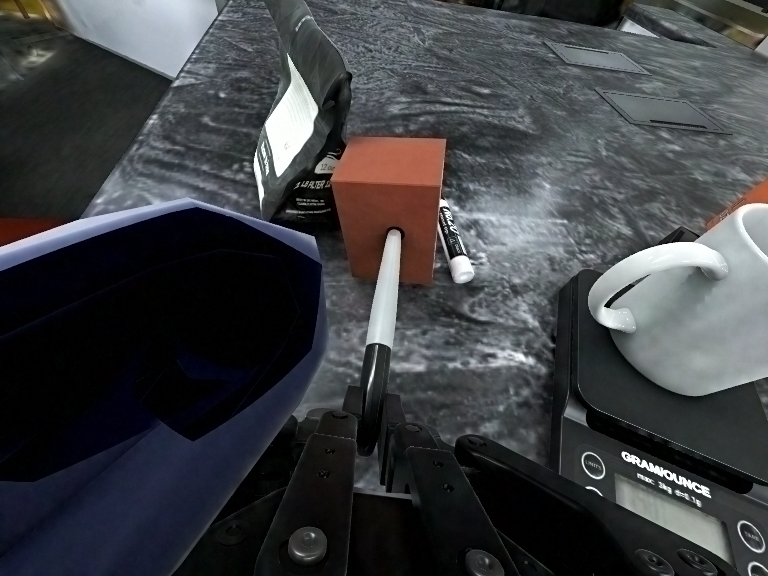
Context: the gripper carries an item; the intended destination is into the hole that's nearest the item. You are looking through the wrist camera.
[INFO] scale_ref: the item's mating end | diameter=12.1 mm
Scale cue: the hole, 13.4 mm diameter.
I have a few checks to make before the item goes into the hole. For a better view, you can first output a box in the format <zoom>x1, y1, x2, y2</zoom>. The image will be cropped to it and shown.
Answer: <zoom>350, 200, 450, 300</zoom>
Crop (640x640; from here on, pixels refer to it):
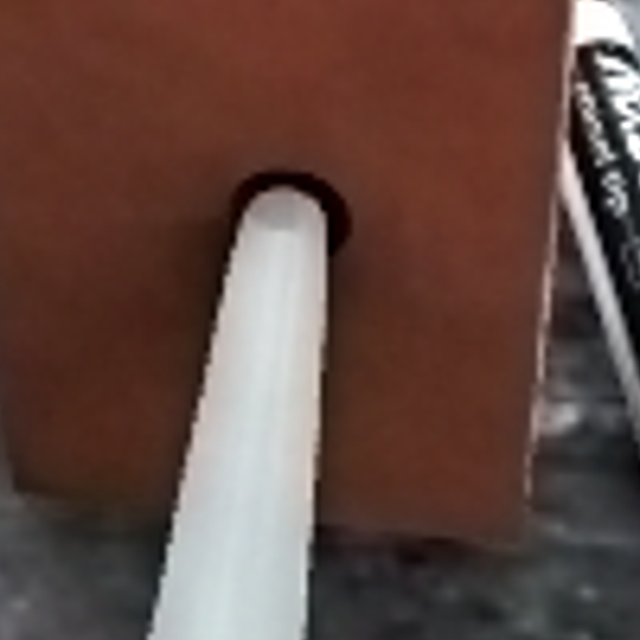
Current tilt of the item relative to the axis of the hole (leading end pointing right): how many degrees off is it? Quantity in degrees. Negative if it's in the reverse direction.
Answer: -3.6
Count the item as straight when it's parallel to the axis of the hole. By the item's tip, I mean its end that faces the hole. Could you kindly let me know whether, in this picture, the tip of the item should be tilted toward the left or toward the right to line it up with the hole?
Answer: The tip should be tilted toward the right.
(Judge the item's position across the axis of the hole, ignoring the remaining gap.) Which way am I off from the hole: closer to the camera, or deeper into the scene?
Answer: Closer to the camera.
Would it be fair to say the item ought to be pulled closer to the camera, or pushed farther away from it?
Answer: pushed
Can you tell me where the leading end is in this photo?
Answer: (287, 206)
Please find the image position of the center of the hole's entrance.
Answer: (289, 217)
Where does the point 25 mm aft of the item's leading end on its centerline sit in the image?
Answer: (262, 379)
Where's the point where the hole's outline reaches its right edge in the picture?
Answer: (349, 231)
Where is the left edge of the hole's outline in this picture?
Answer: (228, 203)
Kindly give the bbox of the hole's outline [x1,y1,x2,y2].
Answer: [227, 169, 351, 263]
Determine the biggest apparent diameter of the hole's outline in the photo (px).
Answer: 124
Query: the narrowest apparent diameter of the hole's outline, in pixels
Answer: 91
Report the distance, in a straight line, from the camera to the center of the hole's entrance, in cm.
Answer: 21.6 cm
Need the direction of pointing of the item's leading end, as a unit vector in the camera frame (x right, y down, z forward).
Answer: [0.12, -0.79, 0.60]
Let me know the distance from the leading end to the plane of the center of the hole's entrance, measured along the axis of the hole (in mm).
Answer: 0.2
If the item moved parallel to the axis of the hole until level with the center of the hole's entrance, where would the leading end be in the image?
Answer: (287, 204)
